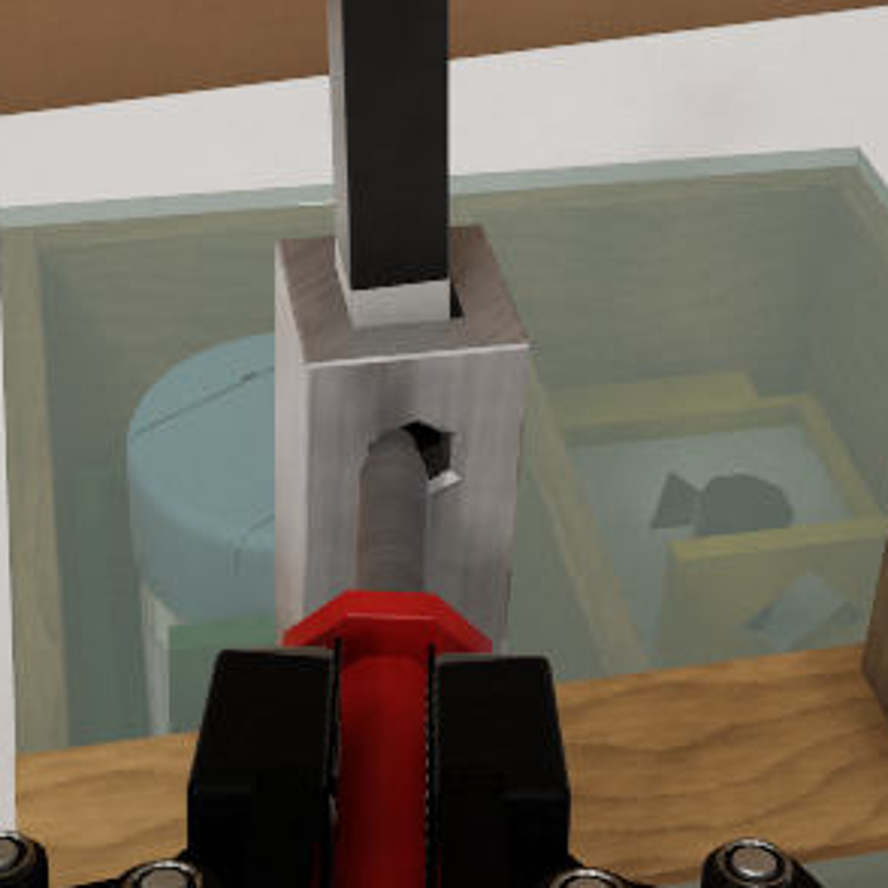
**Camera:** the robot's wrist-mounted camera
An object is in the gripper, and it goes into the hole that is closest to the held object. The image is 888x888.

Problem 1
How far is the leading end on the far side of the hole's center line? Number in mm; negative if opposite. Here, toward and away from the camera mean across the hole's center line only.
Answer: -4

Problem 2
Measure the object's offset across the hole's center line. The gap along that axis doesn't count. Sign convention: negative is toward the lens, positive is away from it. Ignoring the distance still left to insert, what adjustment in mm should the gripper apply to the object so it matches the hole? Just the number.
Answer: 4

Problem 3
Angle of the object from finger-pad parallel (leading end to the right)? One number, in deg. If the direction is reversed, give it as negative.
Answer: 0.3

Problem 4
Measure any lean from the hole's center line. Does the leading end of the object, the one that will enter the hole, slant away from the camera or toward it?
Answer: away

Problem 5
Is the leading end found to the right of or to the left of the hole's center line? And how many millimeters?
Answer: 1 mm left
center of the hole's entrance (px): [414, 461]
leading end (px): [394, 441]
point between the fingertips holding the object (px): [384, 694]
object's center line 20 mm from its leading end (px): [388, 601]
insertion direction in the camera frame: [-0.23, -0.50, 0.83]
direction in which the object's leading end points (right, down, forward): [-0.03, -0.51, 0.86]

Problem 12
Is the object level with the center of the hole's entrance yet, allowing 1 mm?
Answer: yes
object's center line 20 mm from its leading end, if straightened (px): [439, 598]
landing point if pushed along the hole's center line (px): [393, 434]
